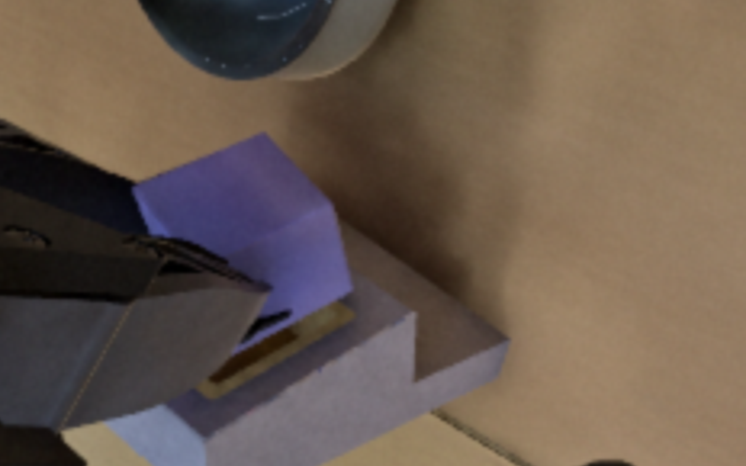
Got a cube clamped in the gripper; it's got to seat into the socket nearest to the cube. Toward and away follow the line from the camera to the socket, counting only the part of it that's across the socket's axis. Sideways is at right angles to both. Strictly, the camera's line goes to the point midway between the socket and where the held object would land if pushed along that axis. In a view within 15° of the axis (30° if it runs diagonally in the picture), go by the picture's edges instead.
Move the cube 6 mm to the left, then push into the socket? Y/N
No. Tilt the cube's back end 9° to the right and 5° further from the camera, pivoting on its leading end. Roll it 10° anticlockwise, as seen from its back end. Then make that move, and guide it straight in.

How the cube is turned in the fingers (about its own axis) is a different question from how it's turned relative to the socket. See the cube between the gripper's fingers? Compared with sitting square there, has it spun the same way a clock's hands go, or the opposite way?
It has spun the same way as a clock's hands, by 10°.

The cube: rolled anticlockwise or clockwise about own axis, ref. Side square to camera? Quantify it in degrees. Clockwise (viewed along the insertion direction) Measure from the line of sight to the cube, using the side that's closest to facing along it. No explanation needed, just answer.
anticlockwise, 14°
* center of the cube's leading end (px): [262, 283]
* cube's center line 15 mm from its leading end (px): [247, 239]
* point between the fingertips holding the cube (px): [258, 249]
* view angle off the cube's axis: 43°
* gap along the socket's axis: 7 mm
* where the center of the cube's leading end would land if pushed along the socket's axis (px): [263, 307]
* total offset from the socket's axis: 6 mm
